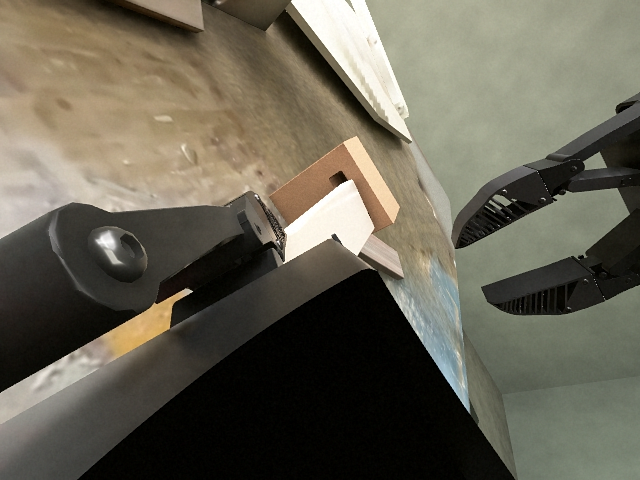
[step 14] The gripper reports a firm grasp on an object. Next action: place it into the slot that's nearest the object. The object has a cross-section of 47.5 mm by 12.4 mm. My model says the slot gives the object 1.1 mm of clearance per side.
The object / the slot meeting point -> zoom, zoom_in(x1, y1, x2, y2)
zoom_in(310, 120, 440, 250)
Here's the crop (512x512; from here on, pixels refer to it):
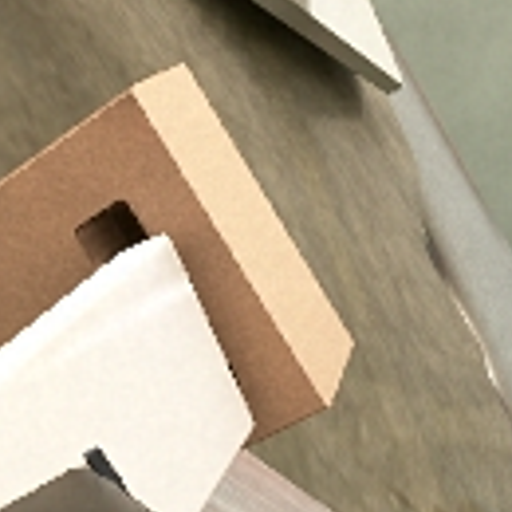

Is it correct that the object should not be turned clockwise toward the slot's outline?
Yes

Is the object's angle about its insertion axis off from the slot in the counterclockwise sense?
No.

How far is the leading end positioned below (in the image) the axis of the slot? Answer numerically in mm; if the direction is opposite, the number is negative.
5.7

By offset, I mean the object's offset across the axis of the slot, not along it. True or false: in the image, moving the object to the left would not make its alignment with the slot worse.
True

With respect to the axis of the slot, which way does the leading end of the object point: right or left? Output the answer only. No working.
right

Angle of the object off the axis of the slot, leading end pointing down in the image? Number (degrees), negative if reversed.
-2

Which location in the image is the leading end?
(188, 341)

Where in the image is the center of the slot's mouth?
(157, 309)

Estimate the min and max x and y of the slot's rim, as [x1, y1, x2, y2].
[71, 195, 244, 415]

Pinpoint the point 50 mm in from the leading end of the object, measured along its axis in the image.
(108, 432)

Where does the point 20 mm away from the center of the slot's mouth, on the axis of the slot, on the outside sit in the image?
(132, 336)

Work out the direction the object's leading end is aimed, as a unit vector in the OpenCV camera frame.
[0.40, -0.43, 0.81]

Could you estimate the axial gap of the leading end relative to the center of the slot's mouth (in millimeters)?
3.0 mm

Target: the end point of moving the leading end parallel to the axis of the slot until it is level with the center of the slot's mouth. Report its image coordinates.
(191, 337)

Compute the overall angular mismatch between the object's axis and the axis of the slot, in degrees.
4 deg
